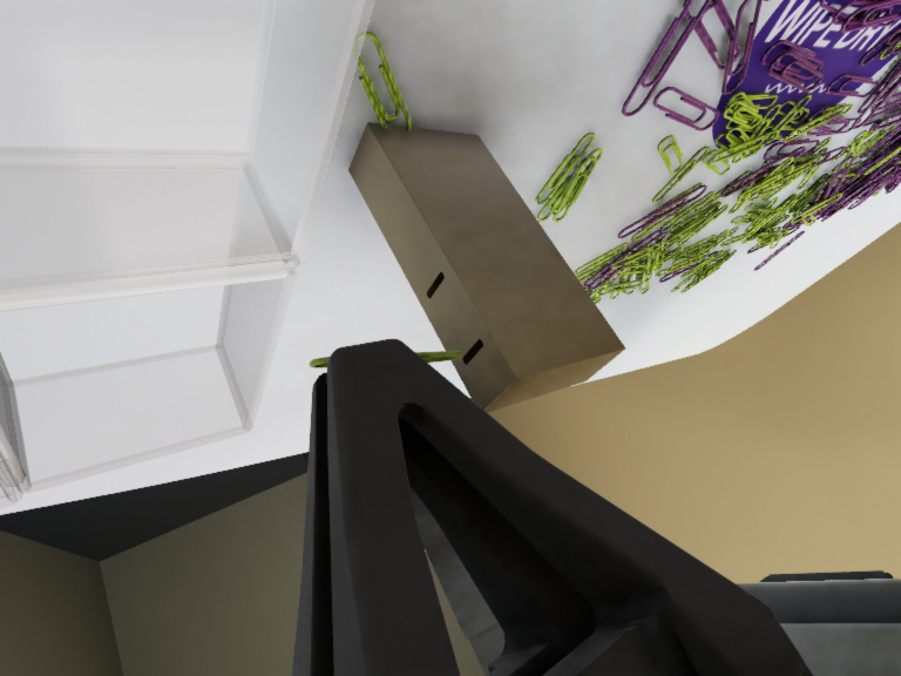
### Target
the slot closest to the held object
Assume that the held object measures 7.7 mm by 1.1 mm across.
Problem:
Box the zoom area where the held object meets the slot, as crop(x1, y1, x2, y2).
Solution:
crop(400, 270, 520, 390)
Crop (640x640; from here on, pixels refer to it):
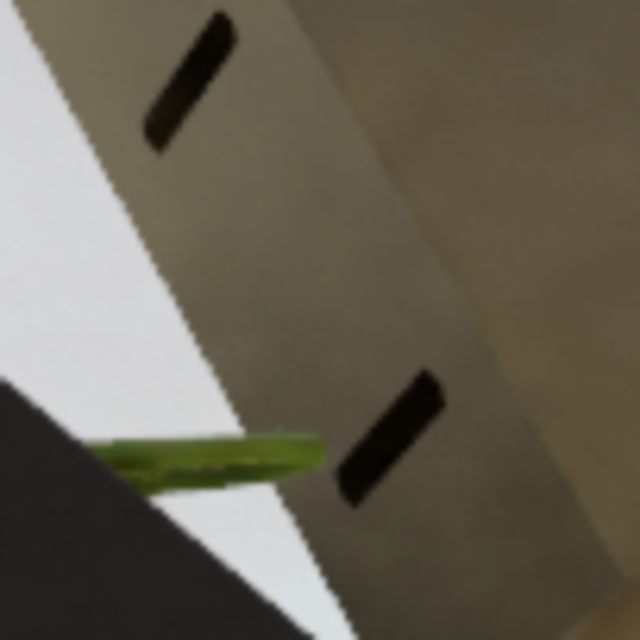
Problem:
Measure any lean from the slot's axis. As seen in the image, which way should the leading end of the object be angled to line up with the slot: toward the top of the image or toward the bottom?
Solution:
top
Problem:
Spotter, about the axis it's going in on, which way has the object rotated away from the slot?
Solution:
Clockwise
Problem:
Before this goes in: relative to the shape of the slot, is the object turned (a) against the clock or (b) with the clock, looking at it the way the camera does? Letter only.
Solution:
b
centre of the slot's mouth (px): [388, 439]
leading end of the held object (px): [310, 458]
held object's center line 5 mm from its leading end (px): [205, 464]
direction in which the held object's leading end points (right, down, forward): [0.82, -0.02, 0.57]
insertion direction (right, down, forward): [0.78, -0.15, 0.61]
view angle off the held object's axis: 55°
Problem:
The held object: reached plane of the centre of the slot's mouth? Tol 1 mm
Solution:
no
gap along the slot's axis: 4.4 mm
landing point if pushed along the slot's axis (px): [392, 440]
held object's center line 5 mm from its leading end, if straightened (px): [211, 480]
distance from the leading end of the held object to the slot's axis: 0.2 mm
